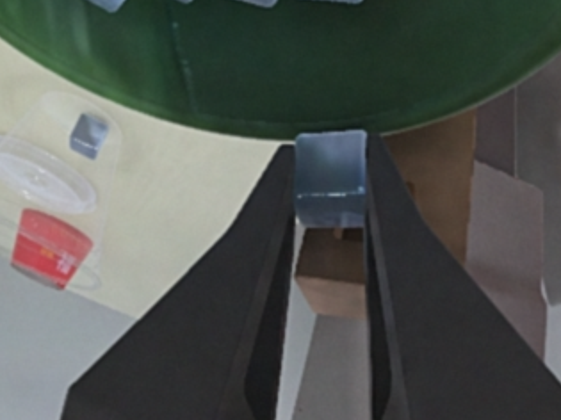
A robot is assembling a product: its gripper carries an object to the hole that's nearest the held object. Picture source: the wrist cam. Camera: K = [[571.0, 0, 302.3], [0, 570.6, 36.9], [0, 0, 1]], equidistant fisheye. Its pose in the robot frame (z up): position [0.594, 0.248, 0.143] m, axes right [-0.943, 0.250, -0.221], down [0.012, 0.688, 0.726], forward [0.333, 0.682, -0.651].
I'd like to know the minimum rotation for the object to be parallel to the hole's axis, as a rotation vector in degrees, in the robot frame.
[2, 0, -1]
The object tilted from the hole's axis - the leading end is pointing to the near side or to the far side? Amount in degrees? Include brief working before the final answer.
If it were straight, the object would be seen about 29° from end-on
It's seen about 27° from end-on
Its rear end leans 29 - 27 = 2° to the near side, so its leading end points to the far side
So: Far side, 2 degrees
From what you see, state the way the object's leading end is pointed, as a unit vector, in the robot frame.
[0.06, 1.00, -0.03]
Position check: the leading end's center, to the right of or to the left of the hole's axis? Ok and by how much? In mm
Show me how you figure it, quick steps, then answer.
Leading end at (339, 197), hole at (376, 210)
Gap along the axis ≈ 9.1 mm
Pushed straight in, it lands at (343, 212)
Its miss has a component of 32.1 px left
Scale that way ≈ 3.84 px/mm
Offset = 32.1 / 3.84 = 8.4 mm
So: Left, 8.4 mm
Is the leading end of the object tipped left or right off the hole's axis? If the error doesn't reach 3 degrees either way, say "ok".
ok
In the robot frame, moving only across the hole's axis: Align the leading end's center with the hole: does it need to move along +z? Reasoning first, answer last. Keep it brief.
Move right ≈ 8.4 mm, along [-0.94, 0.08, -0.34]
Move to the far side ≈ -1.1 mm, along [0.34, -0.03, -0.94]
z: 8.4 × -0.34 + -1.1 × -0.94 = -1.8 mm
So: No
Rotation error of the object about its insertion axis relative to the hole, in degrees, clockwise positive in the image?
-9
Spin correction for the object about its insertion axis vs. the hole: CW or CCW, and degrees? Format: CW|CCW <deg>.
CW 9
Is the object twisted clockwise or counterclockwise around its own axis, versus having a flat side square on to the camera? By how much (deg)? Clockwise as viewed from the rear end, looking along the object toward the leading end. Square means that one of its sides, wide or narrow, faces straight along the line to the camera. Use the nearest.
Clockwise, 18 degrees
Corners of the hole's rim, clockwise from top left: (346, 175), (417, 181), (408, 247), (332, 238)
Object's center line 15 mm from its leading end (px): (330, 168)
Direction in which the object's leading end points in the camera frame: [0.20, 0.67, 0.72]
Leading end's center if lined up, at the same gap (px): (373, 194)
